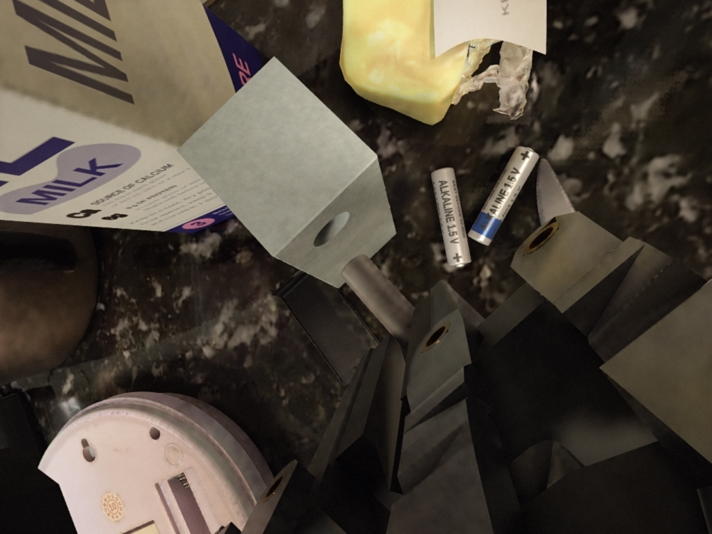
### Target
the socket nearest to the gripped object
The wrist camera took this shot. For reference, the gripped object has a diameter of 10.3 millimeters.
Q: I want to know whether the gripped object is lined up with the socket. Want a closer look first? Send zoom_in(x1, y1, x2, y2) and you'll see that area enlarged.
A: zoom_in(250, 180, 450, 380)
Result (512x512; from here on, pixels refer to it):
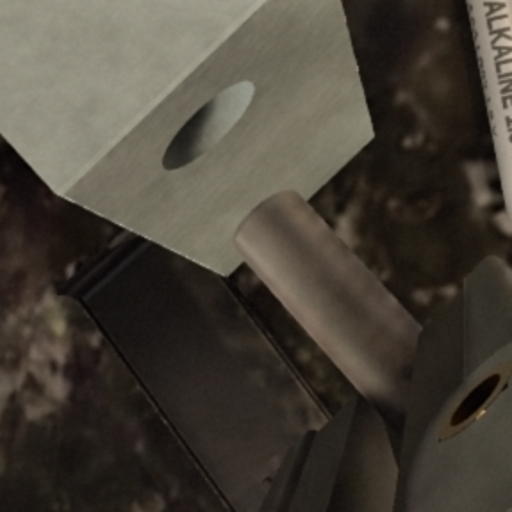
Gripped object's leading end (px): [261, 215]
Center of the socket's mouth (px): [208, 126]
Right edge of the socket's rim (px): [253, 83]
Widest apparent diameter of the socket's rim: 123 px
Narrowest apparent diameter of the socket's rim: 37 px
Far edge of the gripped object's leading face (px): [270, 224]
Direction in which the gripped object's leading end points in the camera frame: [-0.64, -0.71, 0.30]
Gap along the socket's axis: 11.9 mm
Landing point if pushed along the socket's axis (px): [196, 147]
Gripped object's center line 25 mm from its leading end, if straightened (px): [406, 366]

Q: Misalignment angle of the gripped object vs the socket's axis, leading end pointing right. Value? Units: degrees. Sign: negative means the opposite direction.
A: 2

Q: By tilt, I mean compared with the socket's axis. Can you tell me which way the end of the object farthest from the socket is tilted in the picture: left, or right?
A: Left

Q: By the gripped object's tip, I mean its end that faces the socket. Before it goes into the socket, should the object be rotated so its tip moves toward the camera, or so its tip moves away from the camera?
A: It should be rotated so its tip moves toward the camera.

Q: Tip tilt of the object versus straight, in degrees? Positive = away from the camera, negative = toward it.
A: +6°

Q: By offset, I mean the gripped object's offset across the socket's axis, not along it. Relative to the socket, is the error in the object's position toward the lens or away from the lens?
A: Away from the lens
